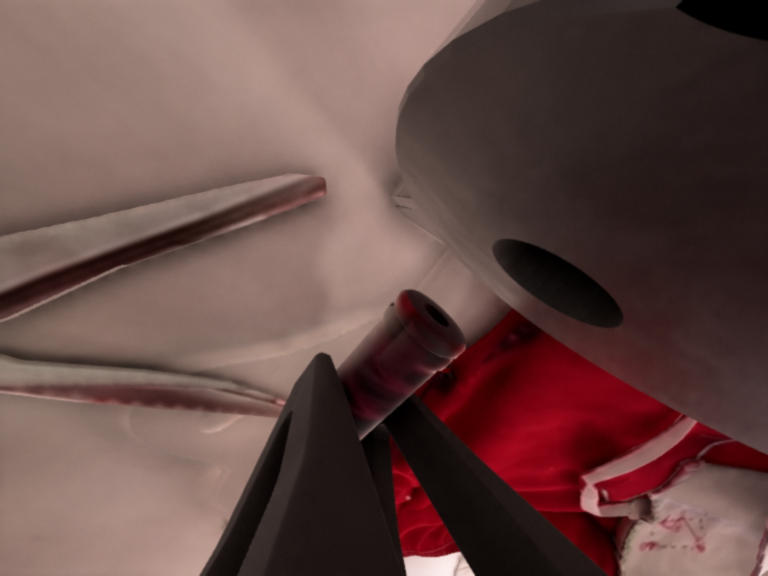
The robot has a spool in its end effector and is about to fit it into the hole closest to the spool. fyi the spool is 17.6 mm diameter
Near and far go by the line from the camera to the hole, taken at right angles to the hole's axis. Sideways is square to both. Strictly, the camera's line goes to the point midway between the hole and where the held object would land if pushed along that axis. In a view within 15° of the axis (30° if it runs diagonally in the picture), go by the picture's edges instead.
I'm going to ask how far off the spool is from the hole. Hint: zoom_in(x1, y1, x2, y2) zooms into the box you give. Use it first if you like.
zoom_in(250, 90, 690, 530)
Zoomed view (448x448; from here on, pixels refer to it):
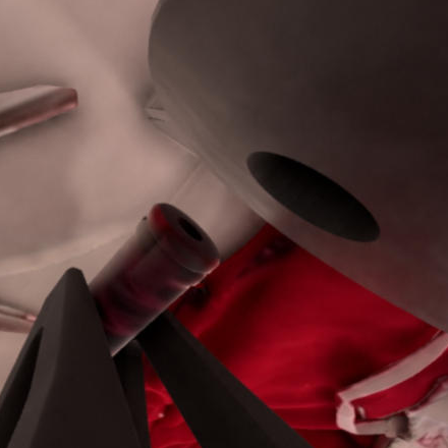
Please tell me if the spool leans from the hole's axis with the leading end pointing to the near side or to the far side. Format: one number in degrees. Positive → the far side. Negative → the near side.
-14
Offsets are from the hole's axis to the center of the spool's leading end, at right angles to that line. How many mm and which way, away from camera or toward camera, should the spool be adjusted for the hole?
6 mm toward the camera.
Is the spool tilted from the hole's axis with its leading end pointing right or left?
right
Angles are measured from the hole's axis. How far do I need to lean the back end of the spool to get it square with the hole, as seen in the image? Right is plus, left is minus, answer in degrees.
2°
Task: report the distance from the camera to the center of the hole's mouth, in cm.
4.5 cm
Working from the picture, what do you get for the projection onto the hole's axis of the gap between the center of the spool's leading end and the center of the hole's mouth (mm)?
16 mm
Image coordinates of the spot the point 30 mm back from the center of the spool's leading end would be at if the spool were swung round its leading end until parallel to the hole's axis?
[95, 326]
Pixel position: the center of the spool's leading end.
[189, 228]
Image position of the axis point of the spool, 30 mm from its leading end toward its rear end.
[109, 311]
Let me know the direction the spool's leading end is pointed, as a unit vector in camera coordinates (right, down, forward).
[0.60, -0.73, -0.33]
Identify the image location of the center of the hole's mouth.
[300, 195]
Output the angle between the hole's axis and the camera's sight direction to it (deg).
71 deg
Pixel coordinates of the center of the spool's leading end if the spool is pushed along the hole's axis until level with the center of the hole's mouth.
[246, 170]
